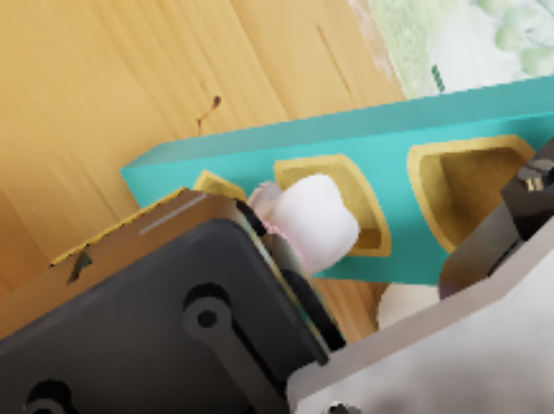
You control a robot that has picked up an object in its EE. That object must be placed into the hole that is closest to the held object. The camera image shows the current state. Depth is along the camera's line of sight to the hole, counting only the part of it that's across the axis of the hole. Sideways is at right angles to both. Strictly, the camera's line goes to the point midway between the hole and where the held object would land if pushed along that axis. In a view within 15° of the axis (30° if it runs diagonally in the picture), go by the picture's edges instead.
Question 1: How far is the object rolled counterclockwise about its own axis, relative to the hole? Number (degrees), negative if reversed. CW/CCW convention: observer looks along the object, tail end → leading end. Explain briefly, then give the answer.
Across its leading end, its midline runs from [298, 176] to [332, 232]
Matched to the hole, that would run from [300, 176] to [330, 232]
So it's rolled about 5° counterclockwise
Answer: 5
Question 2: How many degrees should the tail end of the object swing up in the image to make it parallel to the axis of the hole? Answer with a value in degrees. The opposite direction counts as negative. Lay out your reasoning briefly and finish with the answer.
Leading end at [316, 204]
10 mm back along its center line: [297, 223]
If it were straight, that would be at [297, 222]
The difference has a component of 0.5 px down in the image
At about 3.15 px/mm, that's 0.5 / 3.15 = 0.2 mm
Its tail end leans asin(0.2 / 10) = 1° that way, so its leading end points up in the image
Answer: 1
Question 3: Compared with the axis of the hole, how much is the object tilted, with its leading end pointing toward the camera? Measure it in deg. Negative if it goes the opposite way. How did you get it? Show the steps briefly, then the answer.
If it were straight, the object would be seen about 53° from end-on
It's seen about 58° from end-on
Its tail end leans 58 - 53 = 5° away from the camera, so its leading end points toward the camera
Answer: 5
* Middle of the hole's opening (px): [330, 208]
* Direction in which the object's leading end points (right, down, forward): [0.58, -0.55, 0.60]
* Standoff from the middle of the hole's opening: 4.8 mm
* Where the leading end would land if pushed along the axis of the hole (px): [324, 197]
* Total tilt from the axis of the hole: 5°
